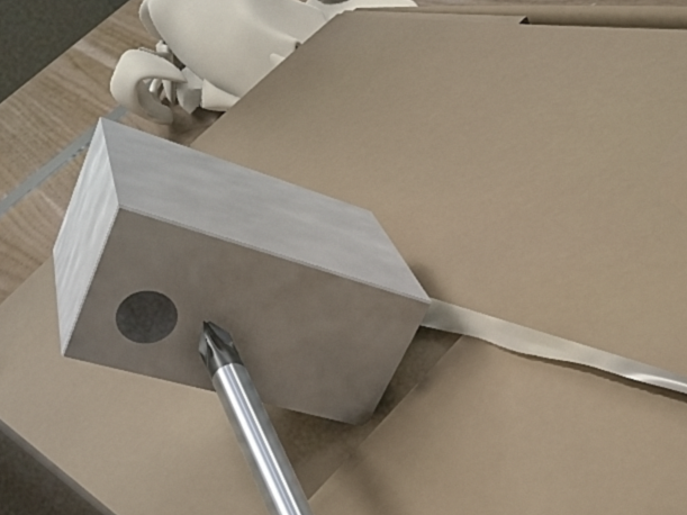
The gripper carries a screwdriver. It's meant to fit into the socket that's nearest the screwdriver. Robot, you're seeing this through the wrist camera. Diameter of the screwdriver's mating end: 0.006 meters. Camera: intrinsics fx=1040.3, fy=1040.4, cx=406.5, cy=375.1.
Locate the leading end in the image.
(206, 324)
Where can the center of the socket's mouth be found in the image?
(146, 317)
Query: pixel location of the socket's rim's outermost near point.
(139, 291)
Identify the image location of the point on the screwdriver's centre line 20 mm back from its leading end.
(240, 401)
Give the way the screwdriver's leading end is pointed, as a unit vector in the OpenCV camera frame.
[-0.40, -0.66, 0.63]
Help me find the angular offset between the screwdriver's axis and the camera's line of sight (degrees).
43°
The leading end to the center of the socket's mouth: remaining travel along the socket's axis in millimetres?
3 mm
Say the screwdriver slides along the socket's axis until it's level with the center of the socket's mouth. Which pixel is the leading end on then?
(203, 316)
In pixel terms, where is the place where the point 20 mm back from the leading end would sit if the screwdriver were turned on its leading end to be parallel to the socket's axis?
(225, 386)
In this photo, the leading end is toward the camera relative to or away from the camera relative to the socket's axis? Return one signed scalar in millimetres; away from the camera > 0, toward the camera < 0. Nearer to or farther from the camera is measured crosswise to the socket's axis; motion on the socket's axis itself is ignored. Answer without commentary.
3
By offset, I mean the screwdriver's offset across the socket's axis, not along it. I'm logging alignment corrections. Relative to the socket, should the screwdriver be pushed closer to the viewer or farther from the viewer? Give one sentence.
It should be pushed closer to the viewer.
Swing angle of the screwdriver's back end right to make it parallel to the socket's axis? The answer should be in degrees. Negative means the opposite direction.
-5
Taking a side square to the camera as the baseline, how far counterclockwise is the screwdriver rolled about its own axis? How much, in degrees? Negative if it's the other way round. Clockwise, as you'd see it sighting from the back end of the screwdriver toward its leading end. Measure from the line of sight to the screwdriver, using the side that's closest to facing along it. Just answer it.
-33
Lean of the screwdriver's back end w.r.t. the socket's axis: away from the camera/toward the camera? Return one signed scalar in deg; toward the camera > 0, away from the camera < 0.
-12
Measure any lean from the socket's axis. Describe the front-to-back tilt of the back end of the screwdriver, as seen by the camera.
Leaning away from the camera
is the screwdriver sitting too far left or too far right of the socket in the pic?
too far right
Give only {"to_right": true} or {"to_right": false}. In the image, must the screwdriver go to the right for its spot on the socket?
{"to_right": false}
